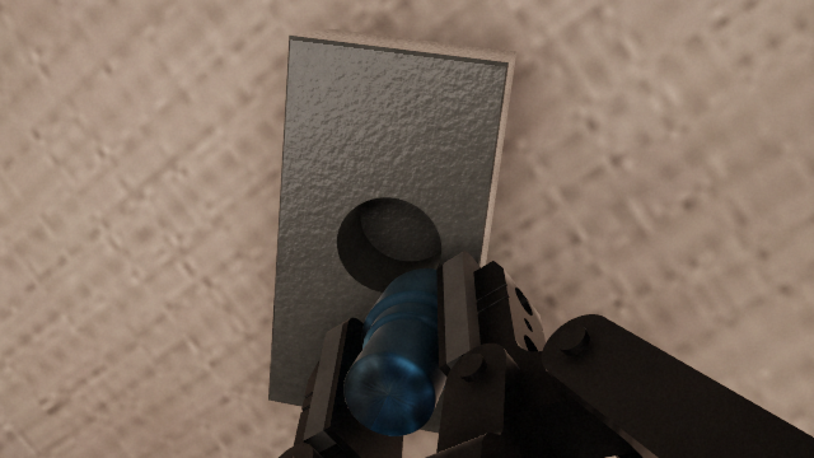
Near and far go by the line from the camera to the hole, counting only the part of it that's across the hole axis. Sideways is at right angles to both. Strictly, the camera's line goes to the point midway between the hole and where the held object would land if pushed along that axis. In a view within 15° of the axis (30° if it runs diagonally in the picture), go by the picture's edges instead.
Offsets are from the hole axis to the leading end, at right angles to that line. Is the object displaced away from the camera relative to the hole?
Yes
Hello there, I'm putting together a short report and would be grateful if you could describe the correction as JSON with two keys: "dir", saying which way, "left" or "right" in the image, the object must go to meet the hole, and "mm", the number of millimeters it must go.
{"dir": "left", "mm": 16.8}
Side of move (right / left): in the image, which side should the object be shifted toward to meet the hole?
Left
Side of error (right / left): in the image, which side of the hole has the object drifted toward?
Right
